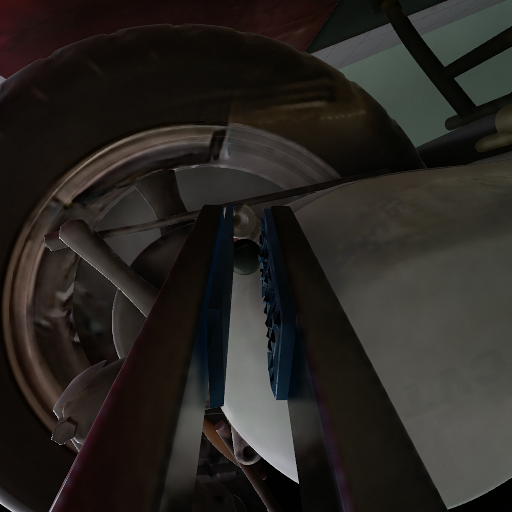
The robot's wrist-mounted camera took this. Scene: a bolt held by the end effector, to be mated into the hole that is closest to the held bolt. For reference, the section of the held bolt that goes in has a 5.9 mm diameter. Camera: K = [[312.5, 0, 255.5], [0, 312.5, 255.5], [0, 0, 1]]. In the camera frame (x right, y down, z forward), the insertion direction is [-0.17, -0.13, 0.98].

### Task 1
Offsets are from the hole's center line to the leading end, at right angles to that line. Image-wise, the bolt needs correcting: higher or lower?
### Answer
Higher
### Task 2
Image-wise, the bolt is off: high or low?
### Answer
Low
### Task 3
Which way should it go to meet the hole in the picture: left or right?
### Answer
Right
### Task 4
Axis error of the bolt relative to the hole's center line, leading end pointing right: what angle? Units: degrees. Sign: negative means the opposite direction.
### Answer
1
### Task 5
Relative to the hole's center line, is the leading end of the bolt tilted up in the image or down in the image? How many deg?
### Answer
2° up
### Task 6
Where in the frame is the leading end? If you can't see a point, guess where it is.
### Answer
[234, 244]
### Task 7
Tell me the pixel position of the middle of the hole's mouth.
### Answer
[240, 220]
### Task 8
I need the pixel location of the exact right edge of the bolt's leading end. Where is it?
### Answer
[241, 244]
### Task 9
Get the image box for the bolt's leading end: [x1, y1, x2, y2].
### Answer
[228, 237, 241, 251]
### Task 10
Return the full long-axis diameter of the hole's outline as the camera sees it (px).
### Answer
15
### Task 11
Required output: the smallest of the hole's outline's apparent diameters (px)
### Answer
15
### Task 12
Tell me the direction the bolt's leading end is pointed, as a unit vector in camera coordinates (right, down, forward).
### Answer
[-0.16, -0.16, 0.97]
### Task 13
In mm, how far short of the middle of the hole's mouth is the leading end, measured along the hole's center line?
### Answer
Hard to tell from nearly end-on: probably 0 to 13 mm. A side view would settle it.
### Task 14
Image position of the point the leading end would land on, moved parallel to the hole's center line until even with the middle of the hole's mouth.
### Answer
[234, 244]
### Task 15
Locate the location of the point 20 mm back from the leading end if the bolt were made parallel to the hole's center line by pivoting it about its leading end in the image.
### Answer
[240, 249]
